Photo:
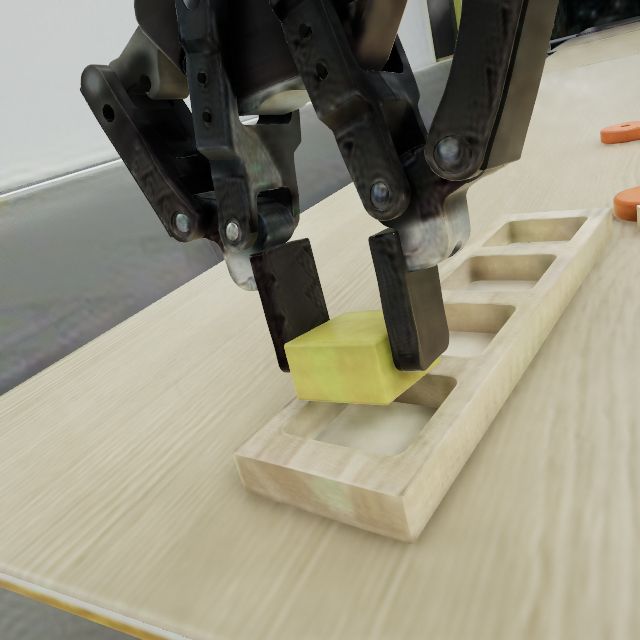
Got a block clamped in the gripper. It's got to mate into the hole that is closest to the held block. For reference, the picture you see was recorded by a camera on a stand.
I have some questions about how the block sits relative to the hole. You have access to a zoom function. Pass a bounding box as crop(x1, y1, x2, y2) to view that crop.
crop(210, 230, 540, 560)
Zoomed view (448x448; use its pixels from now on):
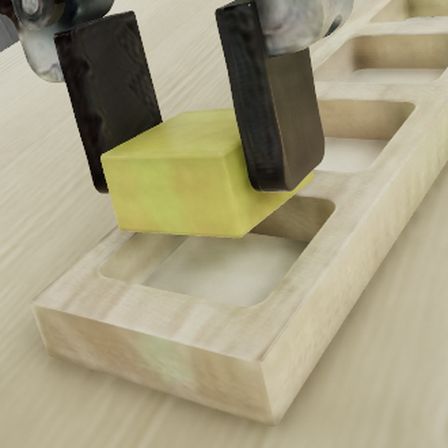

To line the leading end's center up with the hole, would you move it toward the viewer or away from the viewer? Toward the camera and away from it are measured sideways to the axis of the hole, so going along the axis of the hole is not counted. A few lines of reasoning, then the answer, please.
Leading end at [217, 205], hole at [218, 236]
Gap along the axis ≈ 5.1 mm
Pushed straight in, it lands at [222, 226]
Its miss has a component of 9.0 px away from the viewer
Scale that way ≈ 2.4 px/mm
Offset = 9.0 / 2.4 = 3.8 mm
Answer: toward

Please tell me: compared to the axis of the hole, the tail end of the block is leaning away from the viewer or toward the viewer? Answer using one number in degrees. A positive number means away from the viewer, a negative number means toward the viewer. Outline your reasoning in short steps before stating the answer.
If it were straight, the block would be seen about 62° from end-on
It's seen about 71° from end-on
Its tail end leans 71 - 62 = 9° away from the viewer, so its leading end points toward the viewer
Answer: +9

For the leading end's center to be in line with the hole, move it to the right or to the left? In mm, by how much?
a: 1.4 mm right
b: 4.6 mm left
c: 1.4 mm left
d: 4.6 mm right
c

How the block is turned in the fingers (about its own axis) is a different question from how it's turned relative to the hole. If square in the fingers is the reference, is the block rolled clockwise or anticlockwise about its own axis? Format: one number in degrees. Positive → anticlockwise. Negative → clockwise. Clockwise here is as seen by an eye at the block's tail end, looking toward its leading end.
-5
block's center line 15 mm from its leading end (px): [201, 139]
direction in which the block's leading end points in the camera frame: [0.24, 0.95, 0.21]
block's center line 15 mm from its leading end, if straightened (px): [202, 142]
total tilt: 9°
